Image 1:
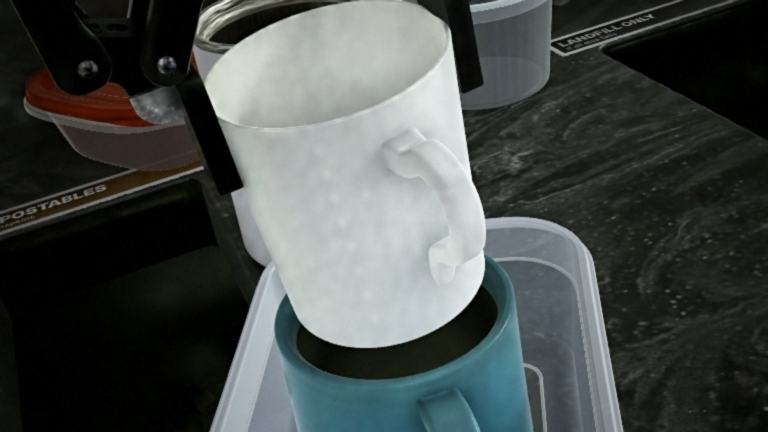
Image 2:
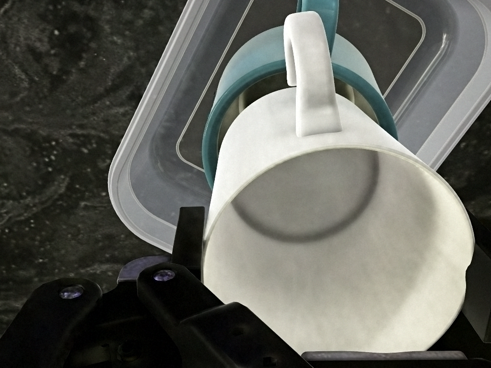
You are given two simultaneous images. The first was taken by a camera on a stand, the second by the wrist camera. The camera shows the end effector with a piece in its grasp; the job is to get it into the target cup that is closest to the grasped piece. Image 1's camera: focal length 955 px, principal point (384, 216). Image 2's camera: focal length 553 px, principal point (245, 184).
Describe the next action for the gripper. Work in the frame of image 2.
Tilt the piece's back end 5.8° left and 2.4° farther from the camera, pivoting on its leading end. Then slide it straight in.
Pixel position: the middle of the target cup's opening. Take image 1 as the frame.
(392, 303)
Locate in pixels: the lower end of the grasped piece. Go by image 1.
(387, 277)
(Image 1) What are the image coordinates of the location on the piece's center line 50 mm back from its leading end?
(351, 154)
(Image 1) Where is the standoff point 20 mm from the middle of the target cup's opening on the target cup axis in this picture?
(383, 254)
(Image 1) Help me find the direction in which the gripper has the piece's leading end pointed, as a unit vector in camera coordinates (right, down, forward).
[0.22, 0.78, 0.58]
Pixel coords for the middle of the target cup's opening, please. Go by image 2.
(299, 157)
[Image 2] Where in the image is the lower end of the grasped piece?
(299, 167)
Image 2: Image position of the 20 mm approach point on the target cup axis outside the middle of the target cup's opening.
(300, 176)
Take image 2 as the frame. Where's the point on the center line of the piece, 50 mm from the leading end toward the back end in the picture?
(318, 221)
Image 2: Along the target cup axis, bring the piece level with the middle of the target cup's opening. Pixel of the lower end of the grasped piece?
(299, 157)
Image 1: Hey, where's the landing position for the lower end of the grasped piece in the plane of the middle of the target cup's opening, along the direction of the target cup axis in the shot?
(392, 303)
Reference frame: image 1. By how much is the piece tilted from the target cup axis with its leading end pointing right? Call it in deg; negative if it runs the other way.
4.4
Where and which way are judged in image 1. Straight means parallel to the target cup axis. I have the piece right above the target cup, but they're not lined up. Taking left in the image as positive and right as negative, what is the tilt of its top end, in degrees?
4.4°
